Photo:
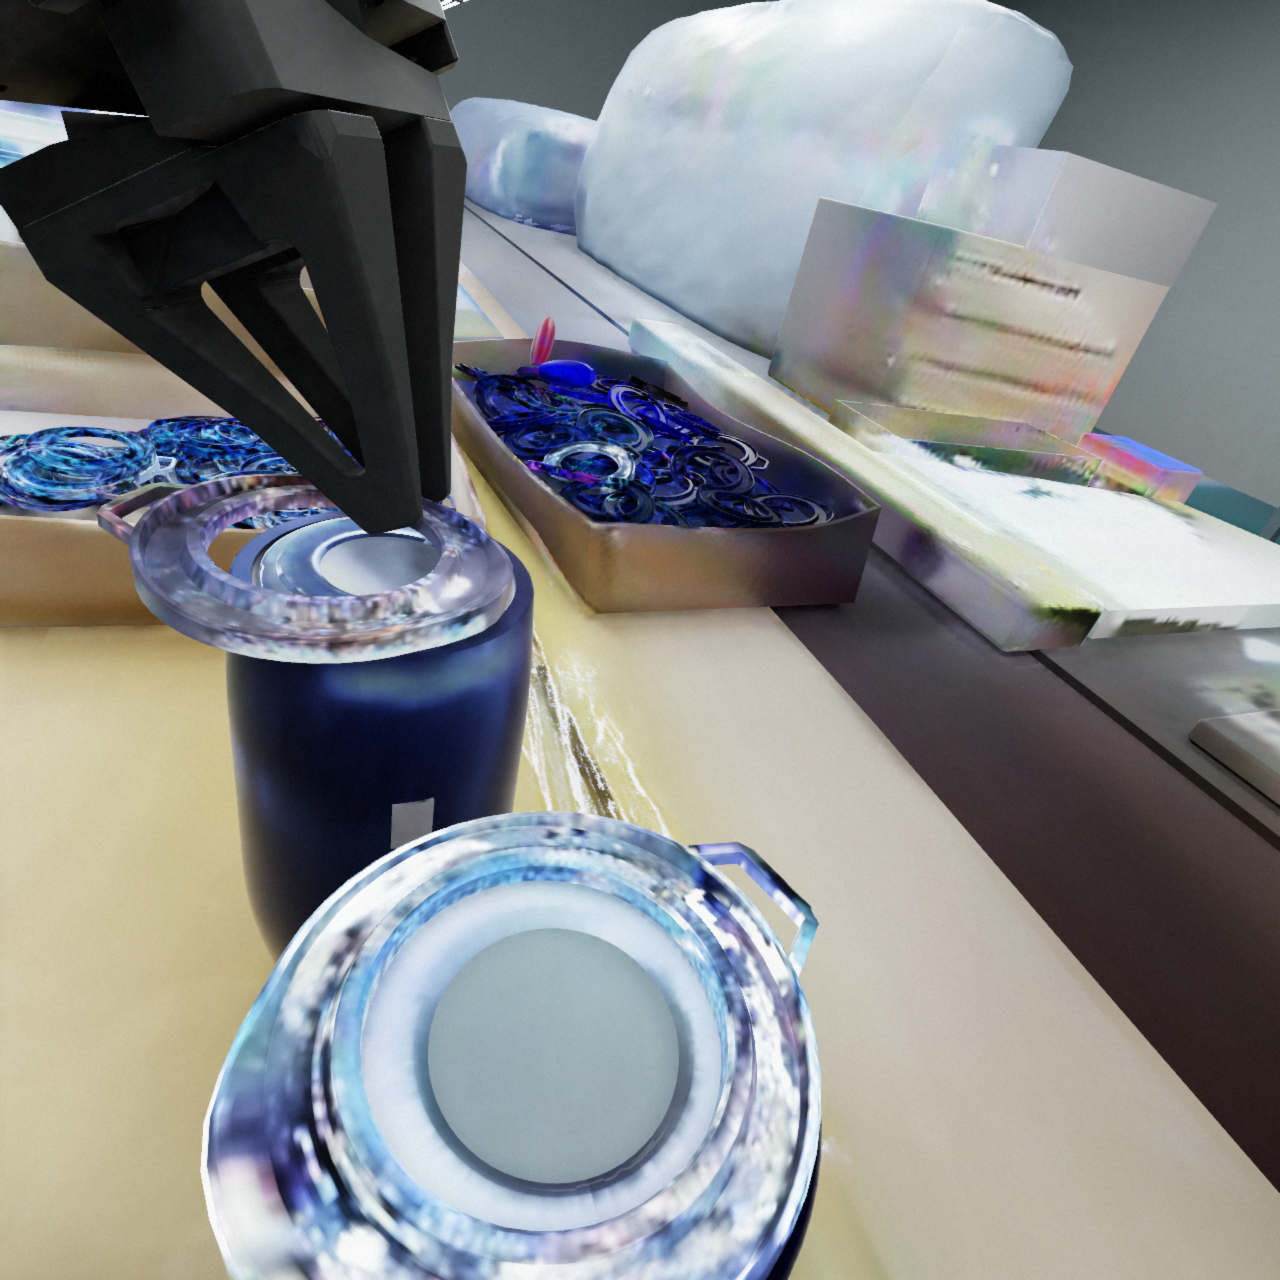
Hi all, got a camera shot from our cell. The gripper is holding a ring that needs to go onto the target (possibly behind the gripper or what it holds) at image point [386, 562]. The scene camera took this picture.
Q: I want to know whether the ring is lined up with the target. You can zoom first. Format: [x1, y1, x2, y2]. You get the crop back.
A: [0, 310, 780, 1090]
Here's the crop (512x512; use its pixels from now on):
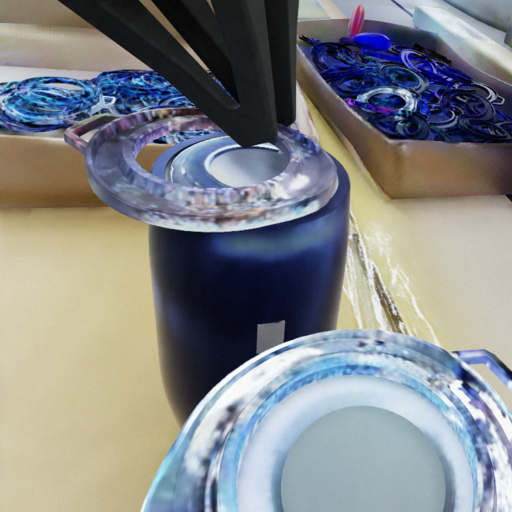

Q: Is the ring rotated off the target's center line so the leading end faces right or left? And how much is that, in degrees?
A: 0°

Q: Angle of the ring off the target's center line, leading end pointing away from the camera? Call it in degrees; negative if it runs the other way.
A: 0

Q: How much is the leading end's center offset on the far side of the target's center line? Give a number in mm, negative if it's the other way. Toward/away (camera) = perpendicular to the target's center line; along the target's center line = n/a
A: -19.3
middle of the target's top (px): (253, 165)
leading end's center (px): (209, 166)
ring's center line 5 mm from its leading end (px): (209, 153)
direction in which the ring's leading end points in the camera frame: [-0.21, 0.82, 0.53]
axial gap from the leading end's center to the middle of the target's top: 9.8 mm
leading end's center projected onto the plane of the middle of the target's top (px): (210, 192)
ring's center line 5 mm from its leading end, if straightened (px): (209, 153)
